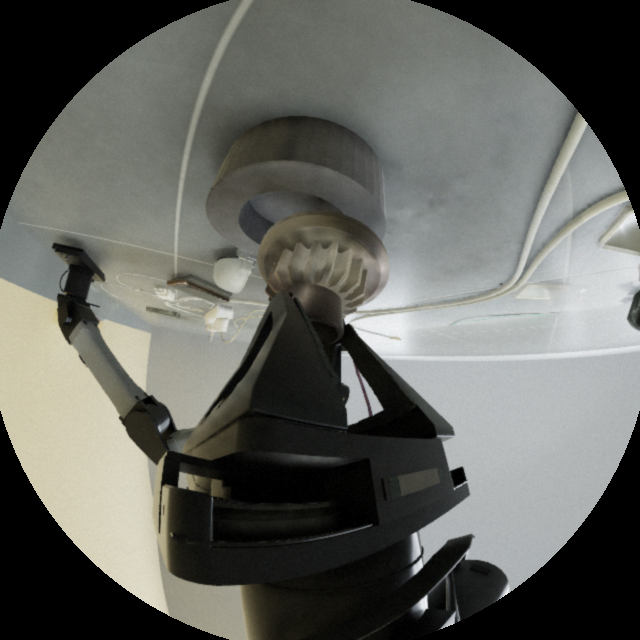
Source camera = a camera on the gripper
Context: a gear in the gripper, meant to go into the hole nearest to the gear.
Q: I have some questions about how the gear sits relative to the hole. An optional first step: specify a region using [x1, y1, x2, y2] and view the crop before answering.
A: [220, 120, 530, 430]
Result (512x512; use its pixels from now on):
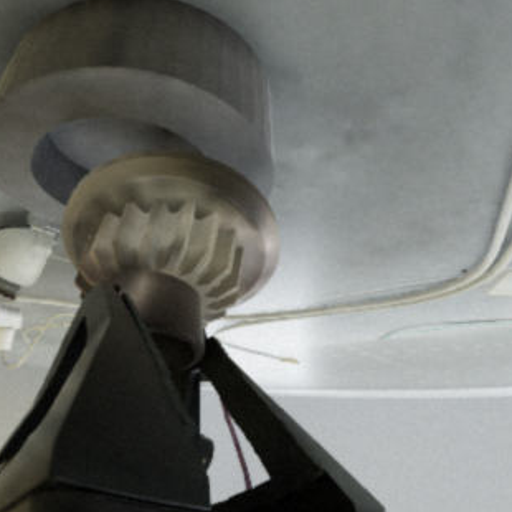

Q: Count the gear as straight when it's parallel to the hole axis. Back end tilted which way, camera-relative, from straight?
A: Toward the camera.

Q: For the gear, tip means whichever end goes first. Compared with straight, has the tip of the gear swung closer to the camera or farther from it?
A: farther

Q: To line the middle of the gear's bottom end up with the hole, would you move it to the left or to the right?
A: left

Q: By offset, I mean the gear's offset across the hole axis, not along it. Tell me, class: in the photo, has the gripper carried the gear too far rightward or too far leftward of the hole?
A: It has carried it too far rightward.

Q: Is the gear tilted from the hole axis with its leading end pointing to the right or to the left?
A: right

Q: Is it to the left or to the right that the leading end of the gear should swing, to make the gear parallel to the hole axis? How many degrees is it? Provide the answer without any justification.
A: left, 5 degrees

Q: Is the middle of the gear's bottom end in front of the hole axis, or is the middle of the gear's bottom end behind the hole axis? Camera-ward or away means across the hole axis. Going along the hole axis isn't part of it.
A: in front

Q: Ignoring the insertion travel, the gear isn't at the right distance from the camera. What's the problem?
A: It's too close to the camera.
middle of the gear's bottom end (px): (169, 241)
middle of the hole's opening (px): (121, 180)
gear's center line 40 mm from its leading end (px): (152, 336)
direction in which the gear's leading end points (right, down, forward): [0.14, -0.85, 0.50]
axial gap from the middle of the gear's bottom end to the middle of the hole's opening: 33.5 mm
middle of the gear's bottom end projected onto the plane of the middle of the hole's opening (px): (177, 167)
